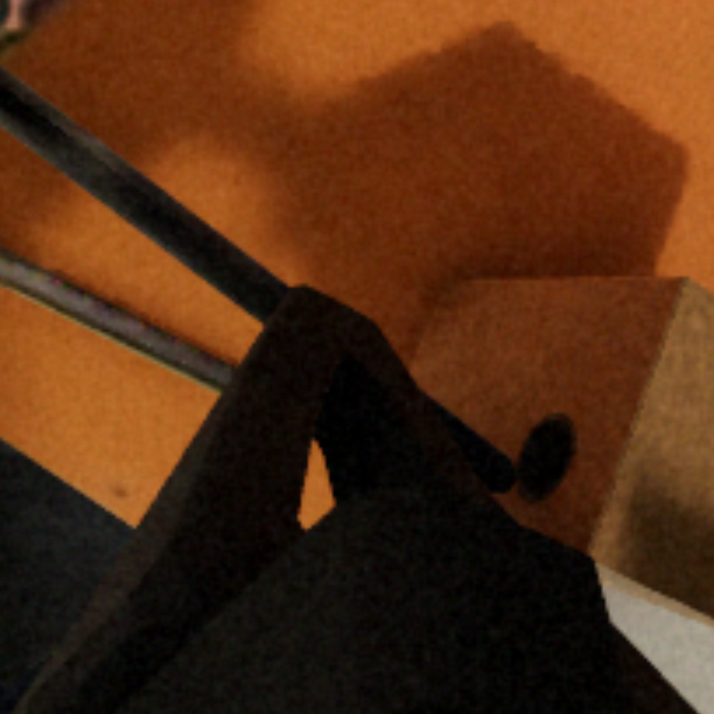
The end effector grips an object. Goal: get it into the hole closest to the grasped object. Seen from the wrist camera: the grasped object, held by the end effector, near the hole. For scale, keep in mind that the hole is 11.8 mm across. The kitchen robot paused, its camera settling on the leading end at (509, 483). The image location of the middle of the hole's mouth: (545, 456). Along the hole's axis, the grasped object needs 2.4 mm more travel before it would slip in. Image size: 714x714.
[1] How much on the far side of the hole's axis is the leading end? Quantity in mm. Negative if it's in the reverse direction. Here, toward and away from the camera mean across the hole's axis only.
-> 2
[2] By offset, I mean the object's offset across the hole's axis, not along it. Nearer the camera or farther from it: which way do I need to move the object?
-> Nearer the camera.
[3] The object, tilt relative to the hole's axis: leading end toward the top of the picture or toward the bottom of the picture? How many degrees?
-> Down, 10°
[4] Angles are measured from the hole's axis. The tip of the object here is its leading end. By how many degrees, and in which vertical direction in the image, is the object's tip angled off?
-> 10° down
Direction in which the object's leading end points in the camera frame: [0.77, 0.62, 0.15]
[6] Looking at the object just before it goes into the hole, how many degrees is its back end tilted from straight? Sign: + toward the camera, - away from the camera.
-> -11°
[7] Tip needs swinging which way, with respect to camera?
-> Away from the camera.
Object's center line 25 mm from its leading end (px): (379, 384)
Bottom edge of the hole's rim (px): (527, 494)
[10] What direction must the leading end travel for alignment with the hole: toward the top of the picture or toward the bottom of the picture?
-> Up
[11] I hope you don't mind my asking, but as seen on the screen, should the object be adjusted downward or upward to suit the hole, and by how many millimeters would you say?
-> Upward, 6 mm
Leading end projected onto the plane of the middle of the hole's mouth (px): (522, 489)
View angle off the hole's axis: 56°
